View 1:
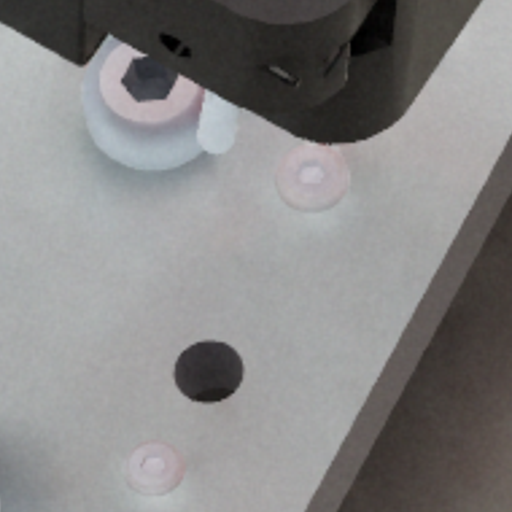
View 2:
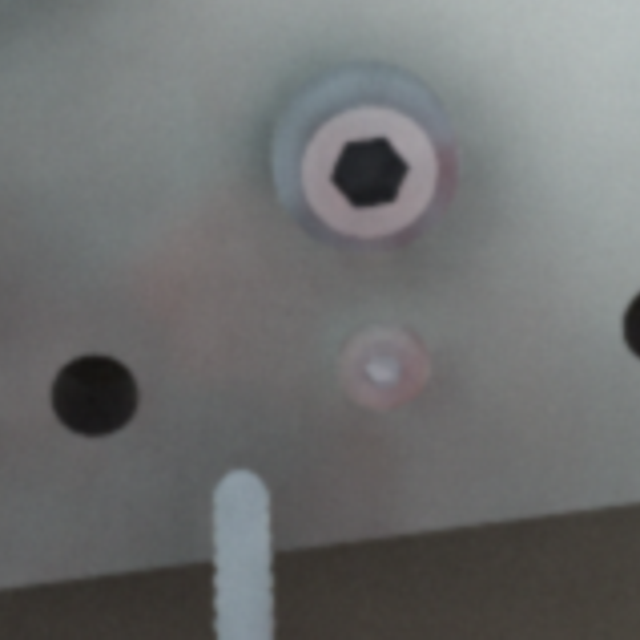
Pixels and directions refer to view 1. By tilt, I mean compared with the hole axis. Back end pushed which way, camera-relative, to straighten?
Away from the camera.
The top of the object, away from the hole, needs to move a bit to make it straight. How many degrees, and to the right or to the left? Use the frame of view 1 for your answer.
8° to the left
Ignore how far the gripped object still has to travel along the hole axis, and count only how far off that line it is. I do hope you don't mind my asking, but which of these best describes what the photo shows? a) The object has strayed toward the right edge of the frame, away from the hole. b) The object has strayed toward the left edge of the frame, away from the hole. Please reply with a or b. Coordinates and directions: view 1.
a
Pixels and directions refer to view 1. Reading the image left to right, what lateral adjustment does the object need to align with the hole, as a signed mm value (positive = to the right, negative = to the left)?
-4.0 mm
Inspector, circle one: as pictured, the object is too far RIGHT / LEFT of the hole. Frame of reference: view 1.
Right
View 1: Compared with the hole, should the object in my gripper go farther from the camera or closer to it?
It should go closer to the camera.
